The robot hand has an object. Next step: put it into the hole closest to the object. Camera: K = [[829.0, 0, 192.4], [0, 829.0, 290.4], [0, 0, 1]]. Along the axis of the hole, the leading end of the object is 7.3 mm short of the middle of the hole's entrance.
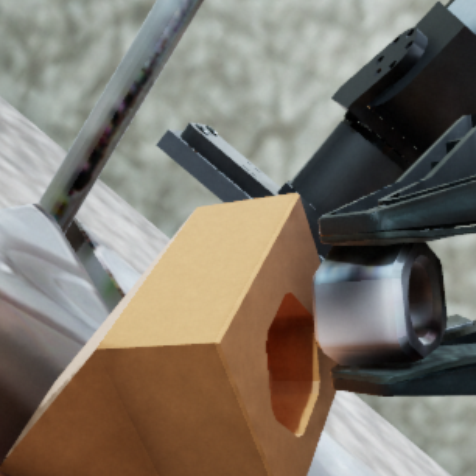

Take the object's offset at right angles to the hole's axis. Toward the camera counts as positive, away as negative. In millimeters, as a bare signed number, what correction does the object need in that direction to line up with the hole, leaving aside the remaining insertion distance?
4
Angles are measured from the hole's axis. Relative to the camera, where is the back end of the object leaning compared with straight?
Toward the camera
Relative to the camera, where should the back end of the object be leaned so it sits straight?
Away from the camera
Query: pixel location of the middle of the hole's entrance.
[294, 364]
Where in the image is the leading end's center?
[338, 304]
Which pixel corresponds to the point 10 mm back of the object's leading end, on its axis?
[392, 301]
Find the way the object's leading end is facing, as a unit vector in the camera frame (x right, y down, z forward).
[-0.80, 0.07, 0.59]
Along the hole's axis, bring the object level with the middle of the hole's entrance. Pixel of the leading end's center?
[299, 307]
